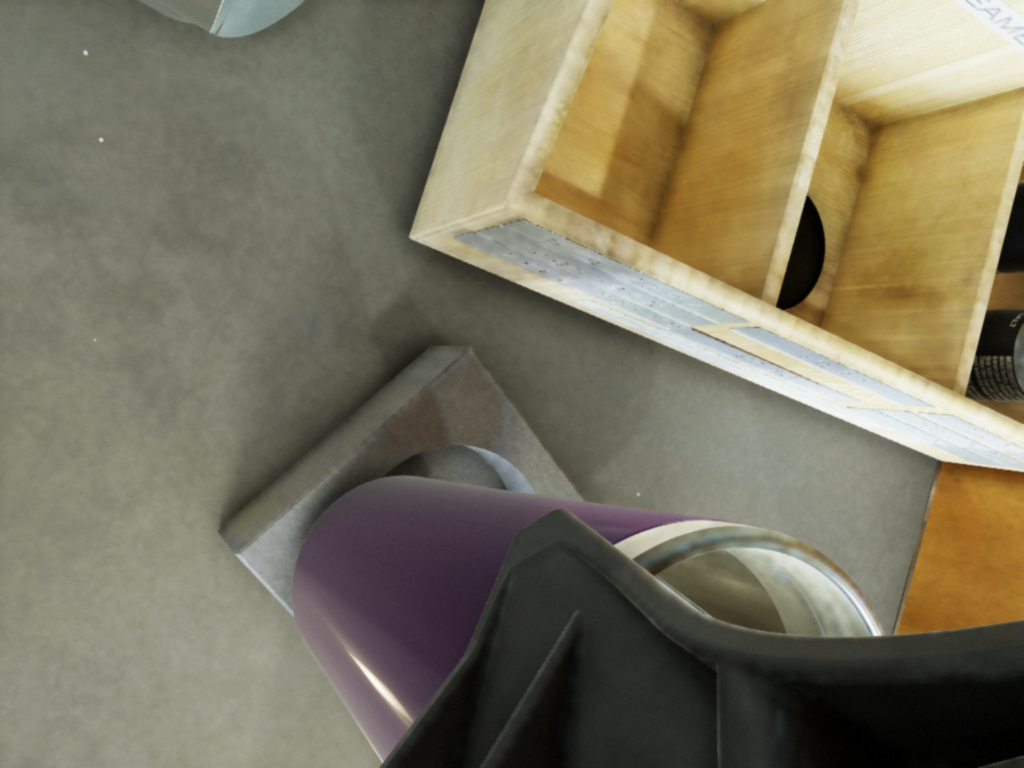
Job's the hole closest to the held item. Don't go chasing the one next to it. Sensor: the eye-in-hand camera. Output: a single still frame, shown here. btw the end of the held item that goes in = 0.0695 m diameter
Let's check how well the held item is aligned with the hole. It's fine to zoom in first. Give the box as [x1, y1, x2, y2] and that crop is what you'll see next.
[150, 258, 660, 768]
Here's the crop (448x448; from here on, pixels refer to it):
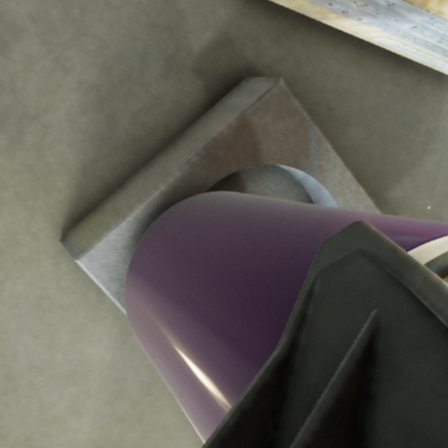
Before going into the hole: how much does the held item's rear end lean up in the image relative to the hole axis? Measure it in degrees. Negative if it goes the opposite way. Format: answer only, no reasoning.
1
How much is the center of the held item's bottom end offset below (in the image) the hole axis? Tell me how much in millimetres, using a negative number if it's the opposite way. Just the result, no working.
6
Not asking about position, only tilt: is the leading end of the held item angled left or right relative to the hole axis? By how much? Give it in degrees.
Left, 1 degree
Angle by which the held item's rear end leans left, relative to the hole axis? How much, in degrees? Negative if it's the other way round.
-1
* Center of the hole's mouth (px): (265, 257)
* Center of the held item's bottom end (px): (216, 283)
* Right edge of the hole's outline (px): (348, 248)
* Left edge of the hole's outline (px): (173, 267)
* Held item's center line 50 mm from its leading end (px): (271, 318)
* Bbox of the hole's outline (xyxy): [173, 164, 347, 351]
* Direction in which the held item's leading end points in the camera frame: [-0.45, -0.02, 0.89]
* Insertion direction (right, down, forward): [-0.44, -0.04, 0.90]
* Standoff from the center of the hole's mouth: 6 mm
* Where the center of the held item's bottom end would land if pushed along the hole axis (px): (211, 279)
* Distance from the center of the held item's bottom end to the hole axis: 22 mm
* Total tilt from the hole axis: 2 degrees
